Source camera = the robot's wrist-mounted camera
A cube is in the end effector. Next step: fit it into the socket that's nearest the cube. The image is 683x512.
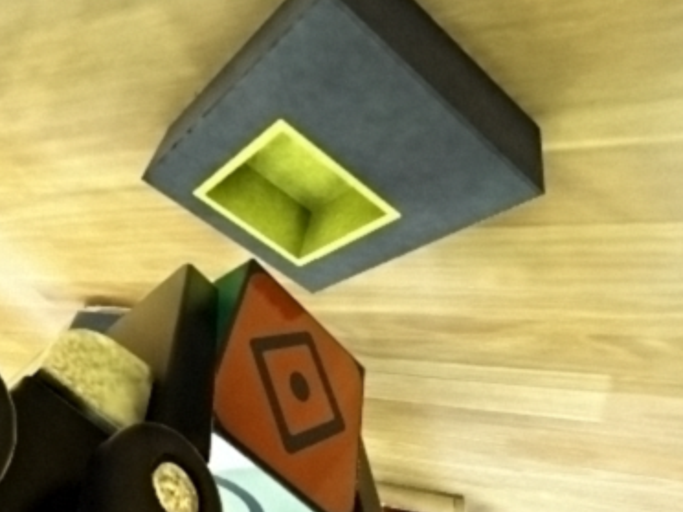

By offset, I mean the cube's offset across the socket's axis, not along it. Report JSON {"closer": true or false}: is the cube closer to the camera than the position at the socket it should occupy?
{"closer": true}

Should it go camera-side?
No.

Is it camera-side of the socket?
Yes.

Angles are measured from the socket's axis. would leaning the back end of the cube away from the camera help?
yes

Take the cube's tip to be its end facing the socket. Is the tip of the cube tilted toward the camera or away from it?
away

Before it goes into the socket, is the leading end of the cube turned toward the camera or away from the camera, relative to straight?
away

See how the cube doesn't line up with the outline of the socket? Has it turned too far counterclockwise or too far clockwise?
clockwise

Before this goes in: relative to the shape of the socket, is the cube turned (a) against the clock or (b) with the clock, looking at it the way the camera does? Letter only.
b

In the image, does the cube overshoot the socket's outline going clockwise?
Yes.
